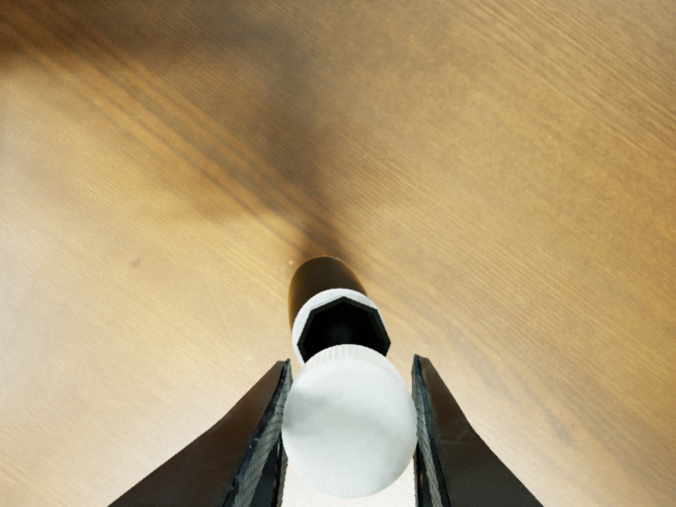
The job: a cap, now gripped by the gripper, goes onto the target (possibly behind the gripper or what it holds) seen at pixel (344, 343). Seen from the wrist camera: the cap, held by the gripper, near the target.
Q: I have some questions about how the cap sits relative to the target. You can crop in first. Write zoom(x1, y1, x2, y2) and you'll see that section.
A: zoom(210, 197, 520, 507)
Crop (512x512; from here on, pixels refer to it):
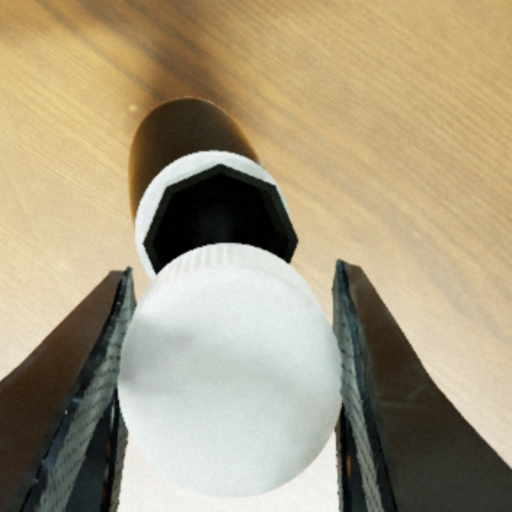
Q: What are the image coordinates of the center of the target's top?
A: x=221, y=242
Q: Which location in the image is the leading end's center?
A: x=228, y=343
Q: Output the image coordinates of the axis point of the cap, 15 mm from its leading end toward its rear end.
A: x=230, y=378
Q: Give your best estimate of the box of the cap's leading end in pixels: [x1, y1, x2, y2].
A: [130, 243, 327, 446]
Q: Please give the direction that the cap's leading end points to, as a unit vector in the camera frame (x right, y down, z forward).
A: [0.01, 0.09, 1.00]
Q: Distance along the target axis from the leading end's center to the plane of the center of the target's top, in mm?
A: Hard to tell from nearly end-on: about 0 to 11 mm. A side view would help.
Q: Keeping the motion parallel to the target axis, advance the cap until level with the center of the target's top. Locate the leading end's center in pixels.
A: x=226, y=336
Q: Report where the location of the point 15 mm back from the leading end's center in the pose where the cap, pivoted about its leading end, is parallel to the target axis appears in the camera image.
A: x=240, y=380
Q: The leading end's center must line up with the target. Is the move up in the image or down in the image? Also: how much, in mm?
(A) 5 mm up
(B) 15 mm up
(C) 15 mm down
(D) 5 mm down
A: B
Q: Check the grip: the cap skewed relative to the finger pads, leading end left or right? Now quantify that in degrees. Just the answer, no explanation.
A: Left, 2°
